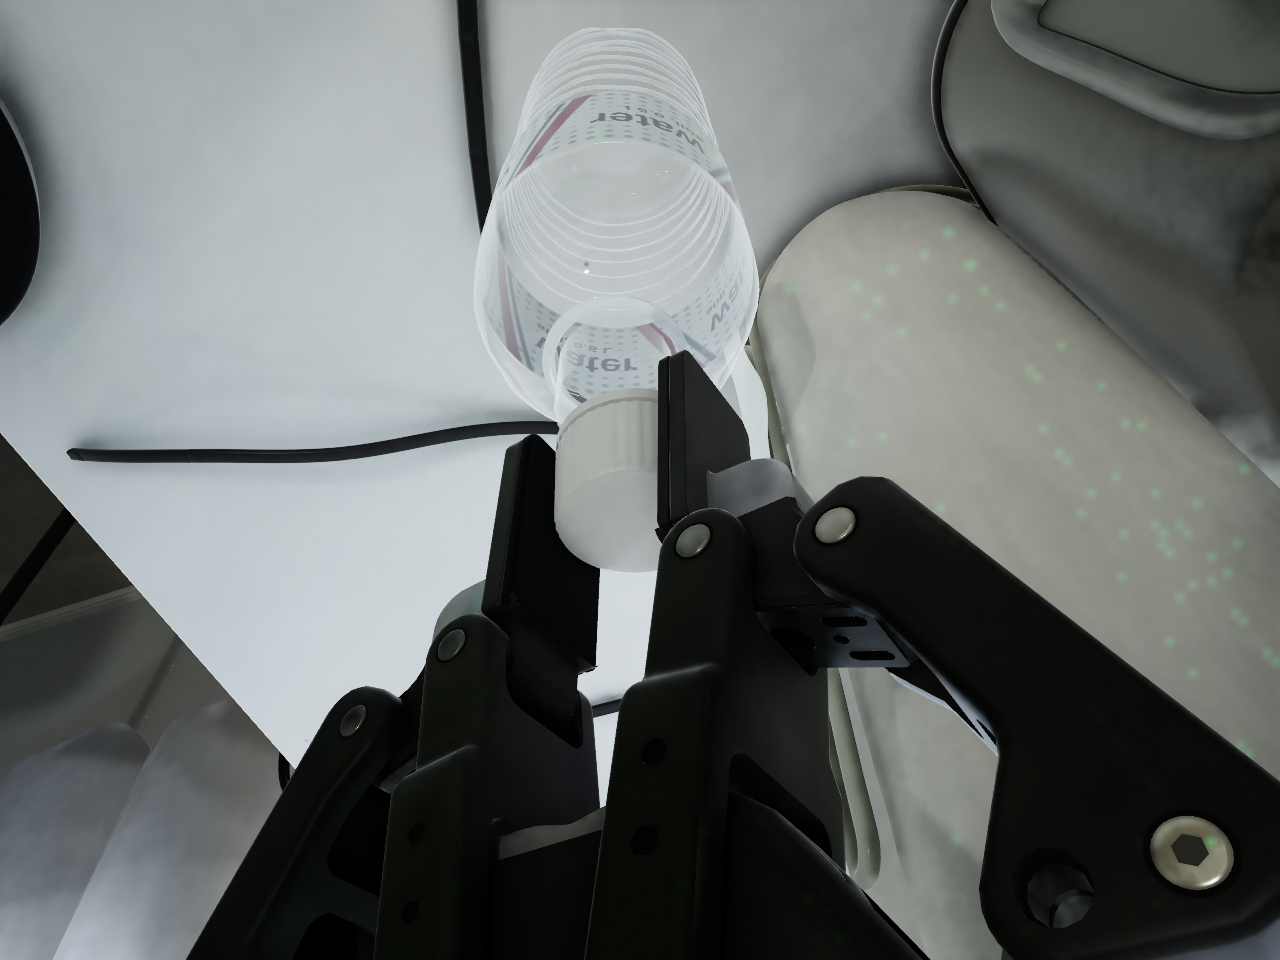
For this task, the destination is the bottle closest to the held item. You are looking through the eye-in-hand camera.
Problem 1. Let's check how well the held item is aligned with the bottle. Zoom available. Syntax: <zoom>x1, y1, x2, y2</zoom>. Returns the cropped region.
<zoom>500, 290, 800, 590</zoom>
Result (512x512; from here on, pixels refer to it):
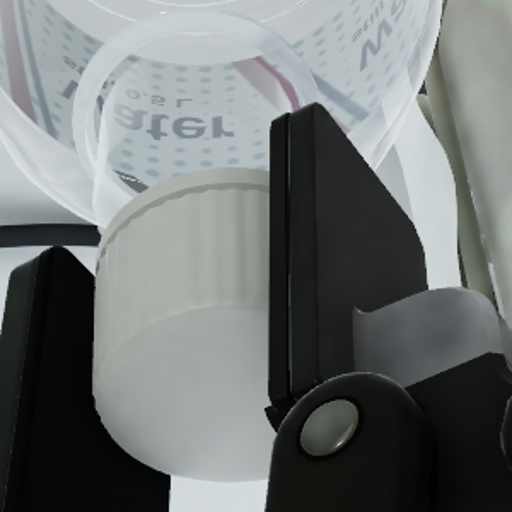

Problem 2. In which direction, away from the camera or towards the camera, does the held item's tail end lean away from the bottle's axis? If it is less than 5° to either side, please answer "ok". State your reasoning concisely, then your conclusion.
If it were straight, the held item would be seen about 34° from end-on
It's seen about 45° from end-on
Its tail end leans 45 - 34 = 11° away from the camera, so its leading end points towards the camera
Answer: Away

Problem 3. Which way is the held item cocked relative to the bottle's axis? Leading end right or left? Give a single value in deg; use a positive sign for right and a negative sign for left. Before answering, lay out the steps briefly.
Leading end at (229, 268)
10 mm back along its center line: (232, 340)
If it were straight, that would be at (231, 325)
The difference has a component of 0.7 px right
At about 10.2 px/mm, that's 0.7 / 10.2 = 0.1 mm
Its tail end leans asin(0.1 / 10) = 1° that way, so its leading end points left
Answer: -1

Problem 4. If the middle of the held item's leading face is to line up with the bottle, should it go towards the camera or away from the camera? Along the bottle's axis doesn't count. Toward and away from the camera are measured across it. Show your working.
Leading end at (229, 268), bottle at (196, 204)
Gap along the axis ≈ 8.7 mm
Pushed straight on, it lands at (228, 223)
Its miss has a component of 19.1 px away from the camera
Scale that way ≈ 7.98 px/mm
Offset = 19.1 / 7.98 = 2.4 mm
Answer: Towards

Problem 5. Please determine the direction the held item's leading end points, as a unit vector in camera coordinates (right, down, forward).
[-0.03, -0.73, 0.69]

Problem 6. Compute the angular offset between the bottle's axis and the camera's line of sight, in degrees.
32°
